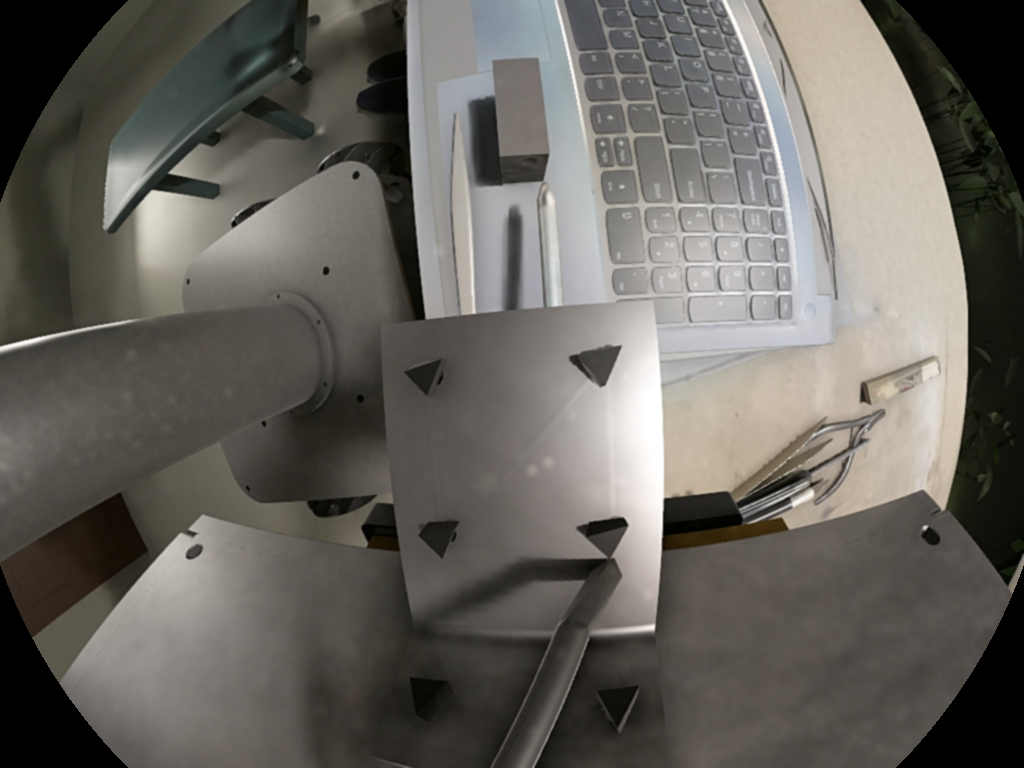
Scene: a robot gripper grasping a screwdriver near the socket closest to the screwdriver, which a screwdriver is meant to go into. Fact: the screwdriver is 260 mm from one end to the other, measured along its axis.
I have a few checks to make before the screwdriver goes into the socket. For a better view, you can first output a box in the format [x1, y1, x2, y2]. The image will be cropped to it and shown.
[470, 130, 600, 260]
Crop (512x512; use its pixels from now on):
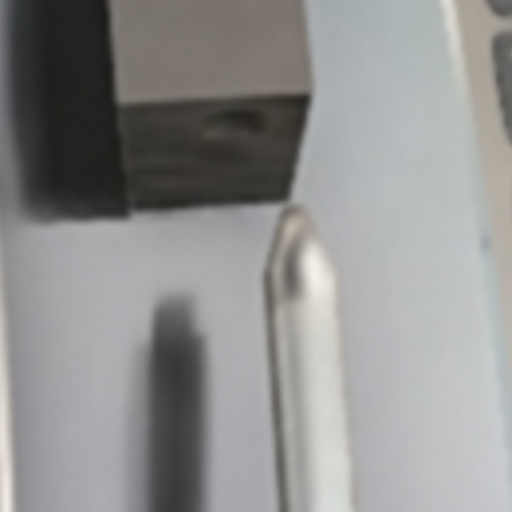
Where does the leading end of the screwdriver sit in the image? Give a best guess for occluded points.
(294, 203)
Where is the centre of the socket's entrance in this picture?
(234, 124)
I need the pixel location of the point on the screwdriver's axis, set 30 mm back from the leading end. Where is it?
(314, 463)
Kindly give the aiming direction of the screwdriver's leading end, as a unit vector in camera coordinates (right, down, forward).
[-0.04, -1.00, -0.02]
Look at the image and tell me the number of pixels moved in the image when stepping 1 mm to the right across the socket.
9.1
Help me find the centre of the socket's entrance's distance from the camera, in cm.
17.1 cm
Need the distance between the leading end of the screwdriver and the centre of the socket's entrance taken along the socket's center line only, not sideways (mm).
11.8 mm
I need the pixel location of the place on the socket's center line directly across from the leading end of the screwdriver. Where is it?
(243, 221)
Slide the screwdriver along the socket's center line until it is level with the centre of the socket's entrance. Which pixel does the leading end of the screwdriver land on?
(284, 104)
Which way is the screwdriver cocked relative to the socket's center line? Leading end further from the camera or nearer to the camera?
Further
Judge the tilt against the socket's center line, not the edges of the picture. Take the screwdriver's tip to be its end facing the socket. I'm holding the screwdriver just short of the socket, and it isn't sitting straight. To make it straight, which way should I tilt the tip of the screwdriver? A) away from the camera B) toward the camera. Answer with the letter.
B
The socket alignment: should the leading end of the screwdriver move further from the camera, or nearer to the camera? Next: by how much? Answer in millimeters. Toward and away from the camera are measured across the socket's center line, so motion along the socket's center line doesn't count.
Further, 5.2 mm
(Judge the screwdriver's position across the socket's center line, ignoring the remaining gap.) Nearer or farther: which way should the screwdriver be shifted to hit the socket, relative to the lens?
Farther
